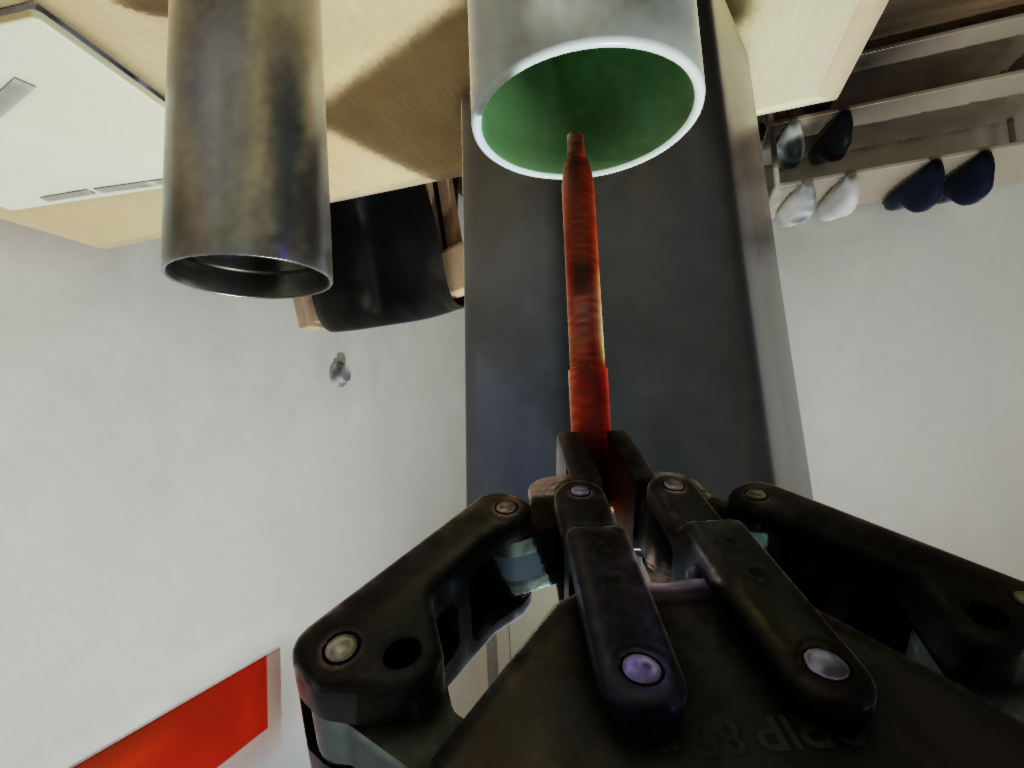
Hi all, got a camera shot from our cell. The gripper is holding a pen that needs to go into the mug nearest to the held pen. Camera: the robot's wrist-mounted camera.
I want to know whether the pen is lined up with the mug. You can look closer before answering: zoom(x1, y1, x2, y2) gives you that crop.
zoom(340, 0, 790, 450)
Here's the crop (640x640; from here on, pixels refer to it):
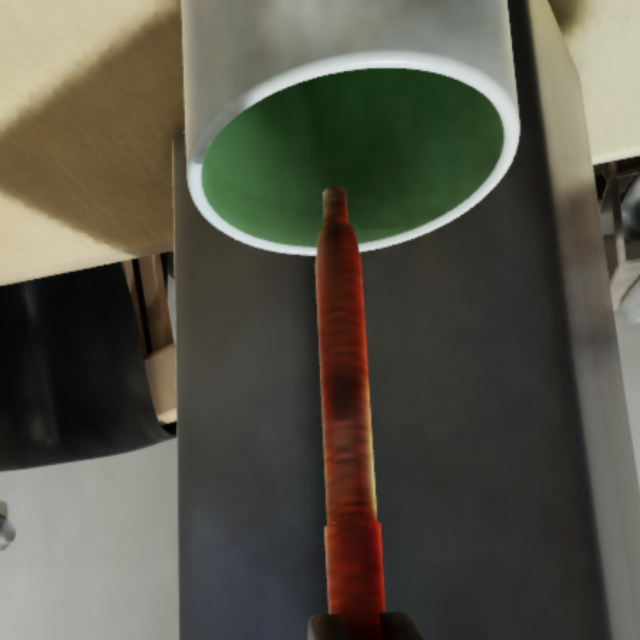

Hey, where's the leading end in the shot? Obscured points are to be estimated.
[334, 193]

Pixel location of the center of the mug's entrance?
[348, 179]

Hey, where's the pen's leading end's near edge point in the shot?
[333, 185]

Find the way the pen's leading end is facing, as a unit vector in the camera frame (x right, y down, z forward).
[-0.02, -0.98, 0.22]

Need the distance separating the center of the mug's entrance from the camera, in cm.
21.7 cm

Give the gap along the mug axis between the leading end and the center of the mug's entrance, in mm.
1.2 mm

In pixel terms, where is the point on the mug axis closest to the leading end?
[348, 183]

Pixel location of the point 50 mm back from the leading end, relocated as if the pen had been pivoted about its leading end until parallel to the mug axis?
[345, 374]

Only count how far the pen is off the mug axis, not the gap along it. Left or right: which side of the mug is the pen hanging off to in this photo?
left

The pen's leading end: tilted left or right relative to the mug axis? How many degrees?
right, 1 degree

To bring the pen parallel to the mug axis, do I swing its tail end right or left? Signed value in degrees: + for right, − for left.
+1

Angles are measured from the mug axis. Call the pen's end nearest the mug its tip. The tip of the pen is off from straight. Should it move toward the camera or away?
toward

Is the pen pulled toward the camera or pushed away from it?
pushed

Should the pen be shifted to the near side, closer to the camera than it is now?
Yes

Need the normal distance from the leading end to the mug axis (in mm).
5.5 mm
